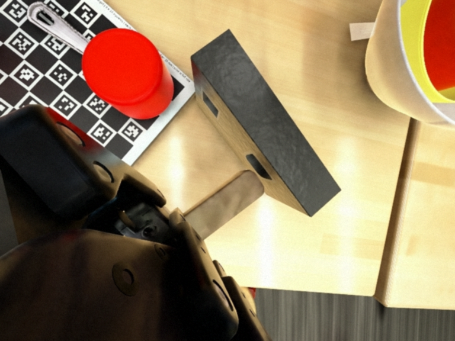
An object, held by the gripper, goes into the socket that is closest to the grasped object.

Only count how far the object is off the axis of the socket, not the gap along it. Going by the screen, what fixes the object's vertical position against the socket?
Bring it higher
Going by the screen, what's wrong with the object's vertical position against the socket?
It's low
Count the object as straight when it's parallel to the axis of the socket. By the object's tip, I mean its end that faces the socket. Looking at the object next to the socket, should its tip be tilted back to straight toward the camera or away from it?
Its tip should be tilted back toward the camera.
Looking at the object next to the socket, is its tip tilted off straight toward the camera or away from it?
Its tip is tilted off away from the camera.
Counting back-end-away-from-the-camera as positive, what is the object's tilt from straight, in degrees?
-14 degrees
